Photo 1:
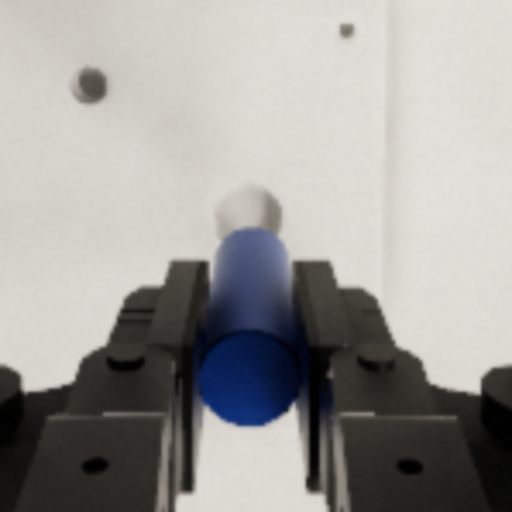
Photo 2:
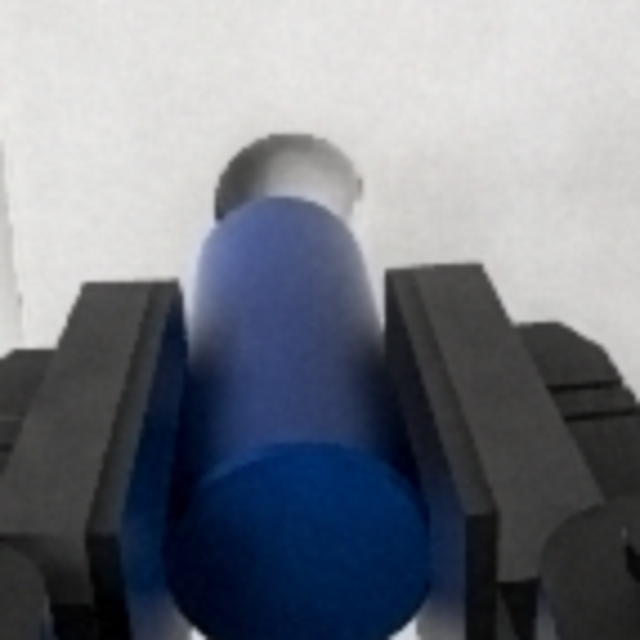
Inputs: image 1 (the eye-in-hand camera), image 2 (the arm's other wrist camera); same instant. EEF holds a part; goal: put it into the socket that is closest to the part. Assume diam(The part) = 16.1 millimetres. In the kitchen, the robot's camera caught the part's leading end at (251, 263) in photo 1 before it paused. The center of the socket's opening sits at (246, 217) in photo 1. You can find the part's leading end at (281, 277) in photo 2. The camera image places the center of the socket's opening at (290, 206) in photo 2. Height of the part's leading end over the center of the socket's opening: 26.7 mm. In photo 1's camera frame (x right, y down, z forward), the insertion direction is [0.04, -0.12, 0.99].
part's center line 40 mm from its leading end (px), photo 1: (249, 351)
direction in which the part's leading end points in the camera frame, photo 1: [0.01, -0.14, 0.99]
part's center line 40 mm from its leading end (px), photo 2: (295, 488)
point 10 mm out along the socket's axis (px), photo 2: (295, 235)
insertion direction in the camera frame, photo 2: [-0.10, -0.22, 0.97]
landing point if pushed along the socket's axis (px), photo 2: (270, 193)
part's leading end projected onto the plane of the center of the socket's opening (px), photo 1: (255, 225)

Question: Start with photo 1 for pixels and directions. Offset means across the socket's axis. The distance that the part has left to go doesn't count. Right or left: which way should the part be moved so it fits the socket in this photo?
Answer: left

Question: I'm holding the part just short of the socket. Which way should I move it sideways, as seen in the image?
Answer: Left.

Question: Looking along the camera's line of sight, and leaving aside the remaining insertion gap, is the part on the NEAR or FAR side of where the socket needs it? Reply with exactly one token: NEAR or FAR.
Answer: FAR

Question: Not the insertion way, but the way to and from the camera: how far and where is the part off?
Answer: 1.5 mm too far from the camera

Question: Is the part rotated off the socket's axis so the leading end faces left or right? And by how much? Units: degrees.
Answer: left, 1°

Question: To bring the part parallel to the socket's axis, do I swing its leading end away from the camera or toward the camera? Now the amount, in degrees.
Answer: away, 1°

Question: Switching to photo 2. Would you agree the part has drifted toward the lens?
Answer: Yes

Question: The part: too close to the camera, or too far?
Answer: Too close
